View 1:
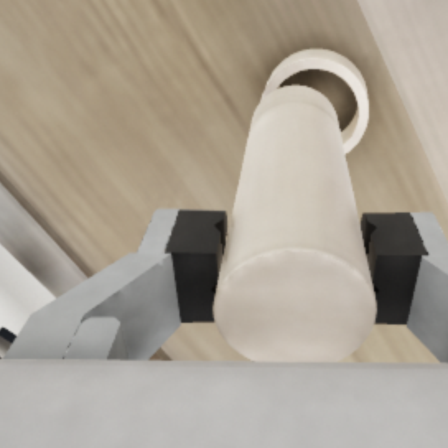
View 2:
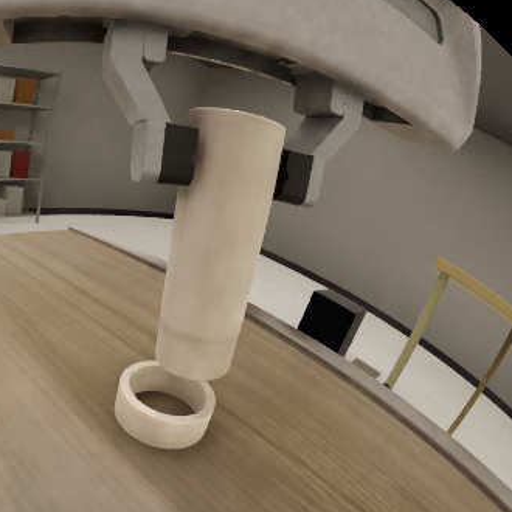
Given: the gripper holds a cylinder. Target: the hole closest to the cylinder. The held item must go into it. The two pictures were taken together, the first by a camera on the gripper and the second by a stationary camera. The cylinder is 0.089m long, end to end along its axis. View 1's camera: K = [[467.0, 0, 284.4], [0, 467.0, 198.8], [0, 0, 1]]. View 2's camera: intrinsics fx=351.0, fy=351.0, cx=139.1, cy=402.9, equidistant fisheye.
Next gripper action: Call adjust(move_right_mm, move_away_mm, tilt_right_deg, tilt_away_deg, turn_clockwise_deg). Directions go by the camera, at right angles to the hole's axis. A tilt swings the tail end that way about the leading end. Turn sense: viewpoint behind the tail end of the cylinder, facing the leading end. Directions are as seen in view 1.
adjust(5.8, -0.3, -6, 1, 0)
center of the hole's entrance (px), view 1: (313, 114)
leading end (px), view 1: (294, 127)
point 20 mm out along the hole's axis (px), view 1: (310, 135)
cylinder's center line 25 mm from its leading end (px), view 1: (295, 158)
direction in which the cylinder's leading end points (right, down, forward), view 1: [0.01, -0.51, 0.86]
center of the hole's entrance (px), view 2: (168, 388)
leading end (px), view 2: (192, 359)
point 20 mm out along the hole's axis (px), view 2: (181, 346)
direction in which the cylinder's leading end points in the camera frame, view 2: [-0.10, 0.76, 0.64]
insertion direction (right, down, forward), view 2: [-0.19, 0.77, 0.61]
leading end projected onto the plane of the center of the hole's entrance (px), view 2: (182, 389)
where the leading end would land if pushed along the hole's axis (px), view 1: (298, 111)

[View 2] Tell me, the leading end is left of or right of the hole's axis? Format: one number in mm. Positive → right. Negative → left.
5.4

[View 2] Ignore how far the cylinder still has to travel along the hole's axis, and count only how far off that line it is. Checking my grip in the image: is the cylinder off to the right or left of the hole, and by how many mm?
Right, 5.4 mm
